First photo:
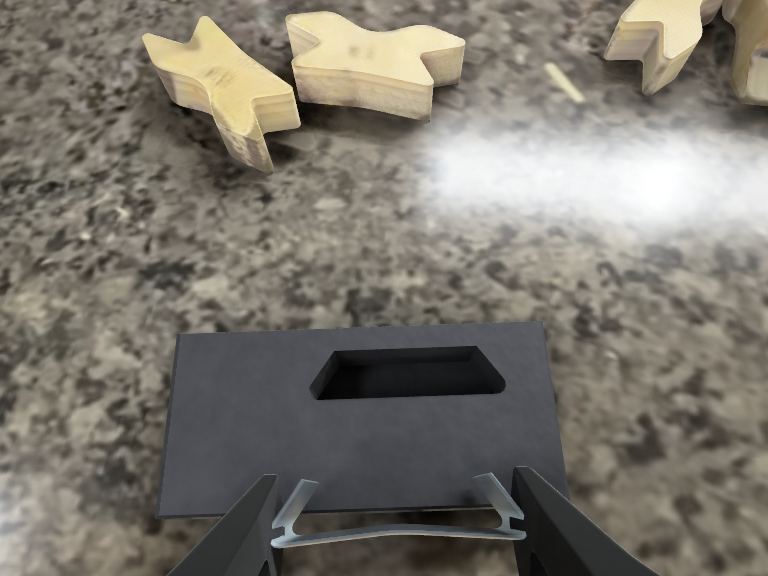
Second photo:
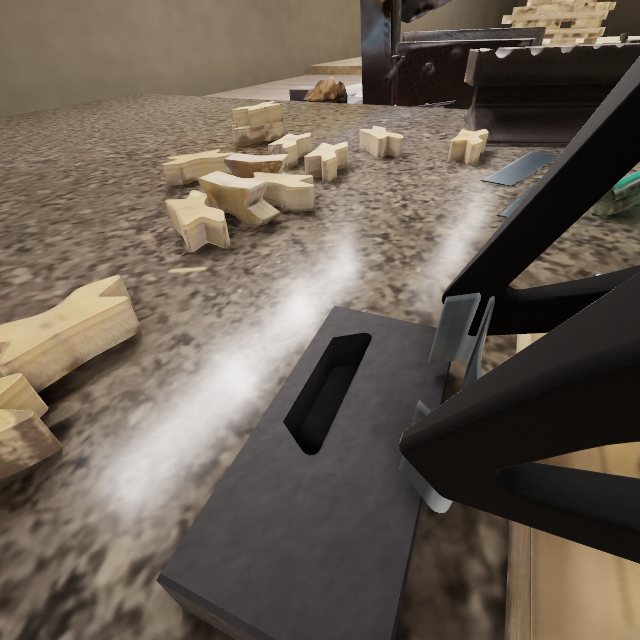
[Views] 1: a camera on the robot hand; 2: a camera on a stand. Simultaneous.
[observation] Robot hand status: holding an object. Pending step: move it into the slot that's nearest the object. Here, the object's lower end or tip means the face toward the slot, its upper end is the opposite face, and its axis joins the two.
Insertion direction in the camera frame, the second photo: [0.04, 0.78, 0.62]
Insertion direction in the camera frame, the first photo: [0.02, 0.40, 0.92]
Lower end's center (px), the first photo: [396, 506]
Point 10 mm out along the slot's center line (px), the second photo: [329, 355]
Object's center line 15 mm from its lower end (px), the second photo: [452, 375]
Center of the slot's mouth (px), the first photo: [406, 372]
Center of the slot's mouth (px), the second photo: [329, 380]
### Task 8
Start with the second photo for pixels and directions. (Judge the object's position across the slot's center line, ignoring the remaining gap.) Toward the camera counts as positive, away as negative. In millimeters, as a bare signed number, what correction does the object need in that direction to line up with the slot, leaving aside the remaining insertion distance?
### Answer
-9.6
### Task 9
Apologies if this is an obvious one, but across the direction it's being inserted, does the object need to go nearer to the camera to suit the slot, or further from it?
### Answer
further
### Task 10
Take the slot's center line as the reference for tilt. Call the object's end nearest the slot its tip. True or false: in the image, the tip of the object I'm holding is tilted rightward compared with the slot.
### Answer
False
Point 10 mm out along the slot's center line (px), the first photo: [407, 360]
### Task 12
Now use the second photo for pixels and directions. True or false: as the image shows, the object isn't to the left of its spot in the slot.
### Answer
True
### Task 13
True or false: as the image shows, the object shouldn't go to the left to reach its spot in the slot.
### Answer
False
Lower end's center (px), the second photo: [437, 416]
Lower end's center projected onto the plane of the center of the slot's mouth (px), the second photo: [436, 423]
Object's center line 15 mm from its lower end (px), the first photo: [397, 508]
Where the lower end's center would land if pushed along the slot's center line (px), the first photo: [396, 507]
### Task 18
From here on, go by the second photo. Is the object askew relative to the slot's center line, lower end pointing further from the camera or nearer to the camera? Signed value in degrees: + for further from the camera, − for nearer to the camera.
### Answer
0.4
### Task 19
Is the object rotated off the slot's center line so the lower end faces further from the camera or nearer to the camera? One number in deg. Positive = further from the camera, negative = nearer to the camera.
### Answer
0.4
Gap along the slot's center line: 2.7 mm
